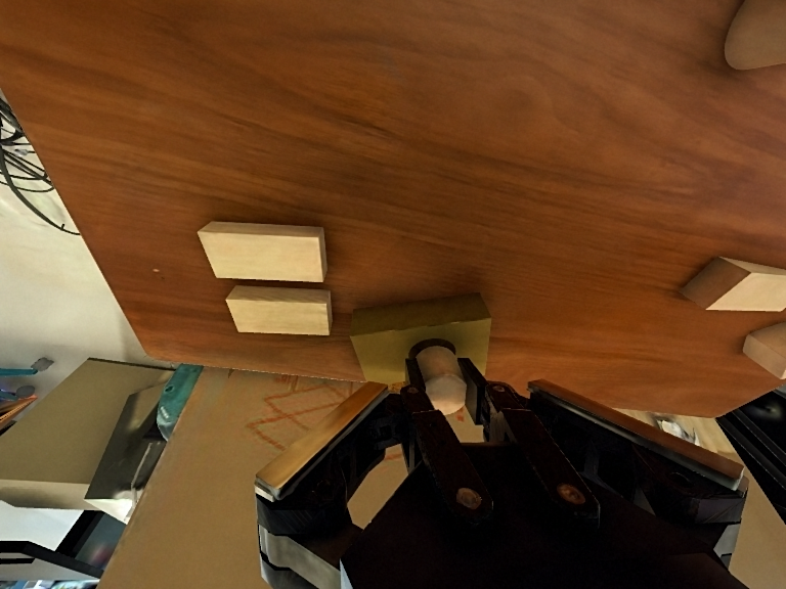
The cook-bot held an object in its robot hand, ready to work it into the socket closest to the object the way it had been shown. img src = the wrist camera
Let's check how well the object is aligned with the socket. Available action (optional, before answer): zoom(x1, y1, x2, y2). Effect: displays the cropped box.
zoom(360, 320, 480, 440)
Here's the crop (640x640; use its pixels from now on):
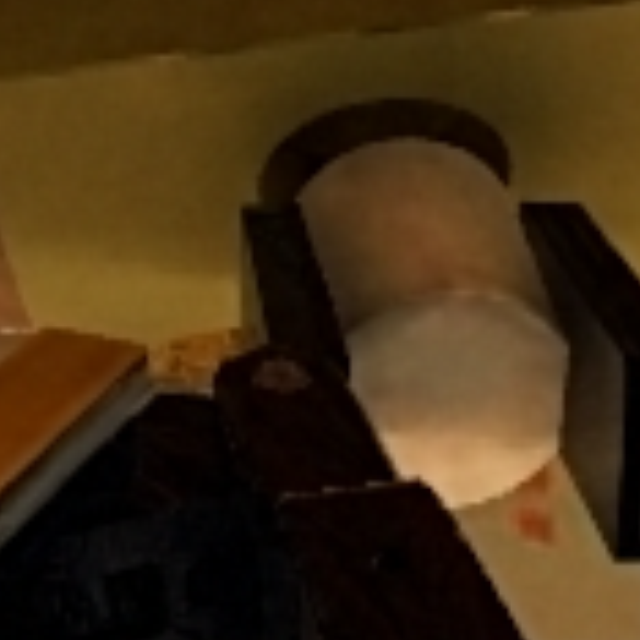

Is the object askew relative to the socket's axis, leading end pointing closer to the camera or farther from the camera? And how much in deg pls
Farther, 16 deg

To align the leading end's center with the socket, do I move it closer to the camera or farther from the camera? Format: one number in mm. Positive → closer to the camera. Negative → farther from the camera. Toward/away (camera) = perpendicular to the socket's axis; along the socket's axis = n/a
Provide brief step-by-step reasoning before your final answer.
Leading end at [398, 236], socket at [384, 184]
Gap along the axis ≈ 5.7 mm
Pushed straight in, it lands at [391, 199]
Its miss has a component of 15.9 px farther from the camera
Scale that way ≈ 4.99 px/mm
Offset = 15.9 / 4.99 = 3.2 mm
Answer: +3.2

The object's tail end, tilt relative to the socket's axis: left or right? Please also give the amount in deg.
Right, 3 deg

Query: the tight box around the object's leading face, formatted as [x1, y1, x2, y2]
[283, 136, 514, 329]

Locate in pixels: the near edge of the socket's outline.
[368, 99]

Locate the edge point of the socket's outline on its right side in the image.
[511, 163]

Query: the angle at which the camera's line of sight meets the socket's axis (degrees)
52 deg

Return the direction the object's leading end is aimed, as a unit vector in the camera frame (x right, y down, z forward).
[-0.03, -0.36, 0.93]
